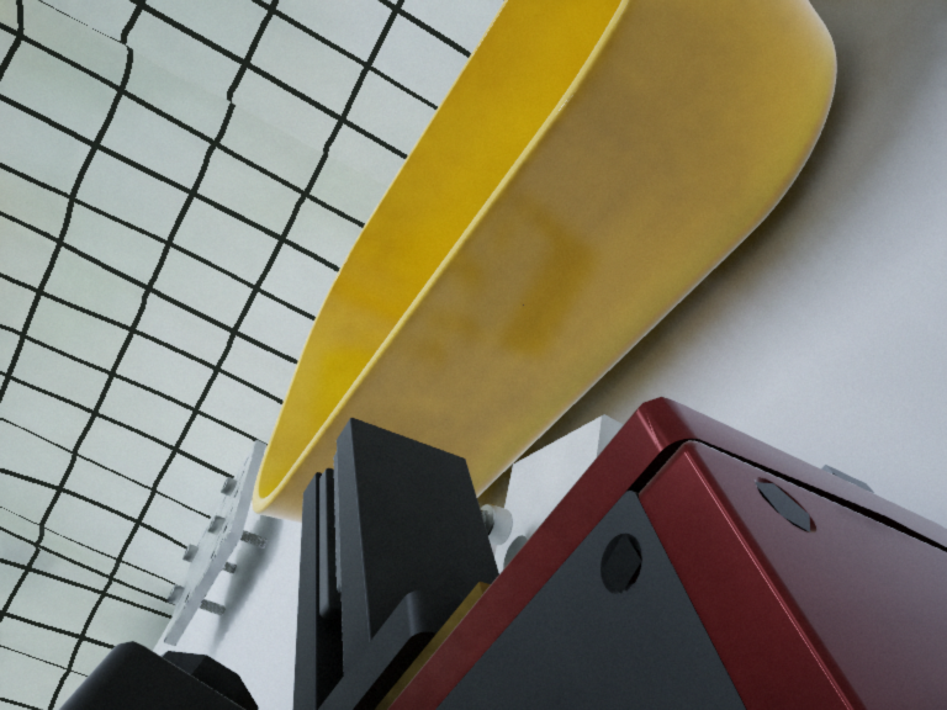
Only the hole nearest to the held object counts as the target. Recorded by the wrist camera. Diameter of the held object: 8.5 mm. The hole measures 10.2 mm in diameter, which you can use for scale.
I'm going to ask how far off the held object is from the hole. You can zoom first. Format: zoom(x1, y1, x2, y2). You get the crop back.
zoom(440, 470, 590, 620)
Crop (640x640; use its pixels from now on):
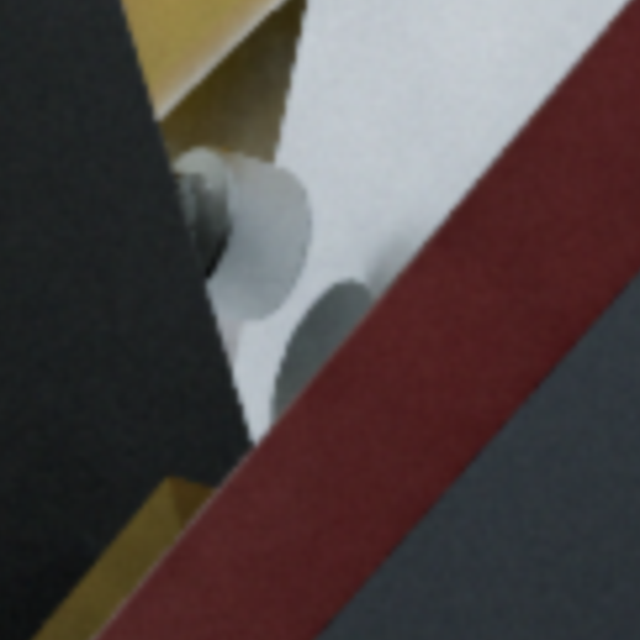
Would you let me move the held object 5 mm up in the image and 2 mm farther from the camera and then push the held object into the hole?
No. That move goes the wrong way. Tilt the held object's back end 6 deg up in the image and 7 deg farther from the camera, pivoting on its leading end. Move the held object 5 mm down in the image and 2 mm farther from the camera. Then slide it straight in.
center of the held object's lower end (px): (269, 246)
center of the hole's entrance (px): (323, 368)
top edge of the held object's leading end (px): (292, 170)
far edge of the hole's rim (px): (284, 350)
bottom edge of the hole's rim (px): (287, 458)
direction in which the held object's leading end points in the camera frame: [0.83, 0.35, 0.44]
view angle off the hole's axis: 62 deg
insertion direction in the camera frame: [0.84, 0.44, 0.31]
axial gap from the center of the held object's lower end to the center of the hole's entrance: 7 mm
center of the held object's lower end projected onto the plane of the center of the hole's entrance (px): (372, 291)
